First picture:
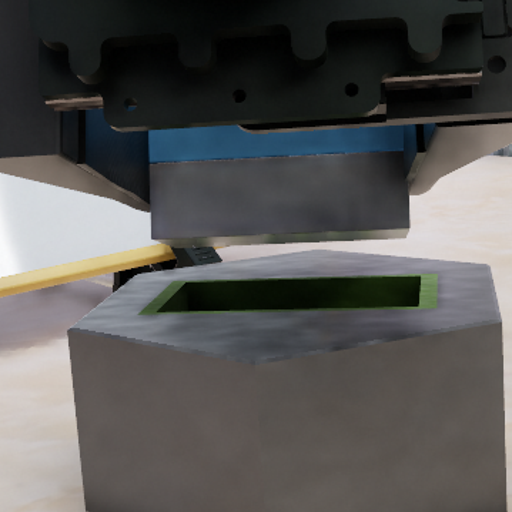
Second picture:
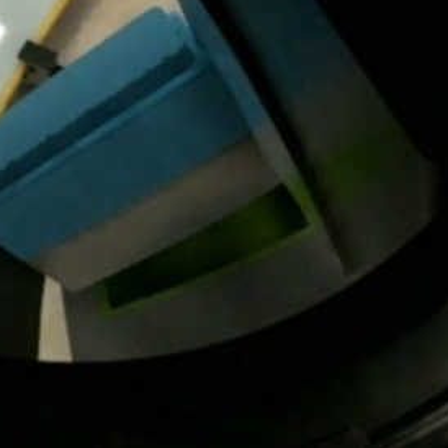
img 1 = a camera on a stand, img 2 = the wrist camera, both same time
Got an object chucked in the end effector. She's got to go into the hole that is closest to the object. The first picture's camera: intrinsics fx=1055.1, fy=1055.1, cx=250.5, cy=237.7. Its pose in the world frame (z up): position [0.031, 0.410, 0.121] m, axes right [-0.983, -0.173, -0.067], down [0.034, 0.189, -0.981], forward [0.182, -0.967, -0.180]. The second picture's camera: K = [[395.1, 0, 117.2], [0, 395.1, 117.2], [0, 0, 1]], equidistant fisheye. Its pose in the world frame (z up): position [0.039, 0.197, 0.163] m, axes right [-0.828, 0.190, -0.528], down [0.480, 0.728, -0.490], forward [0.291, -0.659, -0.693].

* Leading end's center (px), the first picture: (284, 239)
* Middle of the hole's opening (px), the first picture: (293, 293)
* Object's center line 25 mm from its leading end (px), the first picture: (280, 143)
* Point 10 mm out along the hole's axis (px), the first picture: (290, 255)
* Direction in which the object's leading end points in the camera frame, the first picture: [0.03, 1.00, -0.08]
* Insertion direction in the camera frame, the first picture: [0.07, 0.98, 0.18]
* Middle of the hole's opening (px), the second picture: (189, 225)
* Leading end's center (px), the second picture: (159, 202)
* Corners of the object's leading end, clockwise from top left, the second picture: (70, 212), (238, 111), (283, 182), (72, 293)
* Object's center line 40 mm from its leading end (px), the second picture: (67, 105)
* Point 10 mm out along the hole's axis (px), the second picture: (175, 215)
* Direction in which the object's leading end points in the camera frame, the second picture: [0.57, 0.66, 0.49]
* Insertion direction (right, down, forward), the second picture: [0.53, 0.49, 0.69]
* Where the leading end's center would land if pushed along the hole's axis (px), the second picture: (179, 216)
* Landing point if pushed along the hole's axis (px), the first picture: (287, 289)
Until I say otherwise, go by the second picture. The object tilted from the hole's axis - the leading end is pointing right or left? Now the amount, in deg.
Right, 4.1°
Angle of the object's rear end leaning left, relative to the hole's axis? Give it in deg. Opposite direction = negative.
4.1
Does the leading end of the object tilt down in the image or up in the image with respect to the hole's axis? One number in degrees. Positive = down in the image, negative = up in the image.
14.5
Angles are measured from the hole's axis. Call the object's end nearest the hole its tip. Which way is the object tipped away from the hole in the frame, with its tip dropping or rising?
dropping
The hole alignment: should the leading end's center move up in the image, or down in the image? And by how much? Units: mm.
Down, 3.7 mm
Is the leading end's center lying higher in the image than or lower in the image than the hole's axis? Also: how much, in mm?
Higher, 3.7 mm
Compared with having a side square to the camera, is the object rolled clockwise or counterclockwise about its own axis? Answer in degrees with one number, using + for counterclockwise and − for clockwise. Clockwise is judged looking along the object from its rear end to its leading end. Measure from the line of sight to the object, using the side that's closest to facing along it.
-20.6
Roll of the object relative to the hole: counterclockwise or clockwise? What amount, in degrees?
Counterclockwise, 4.2°
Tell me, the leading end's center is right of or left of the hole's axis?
Left
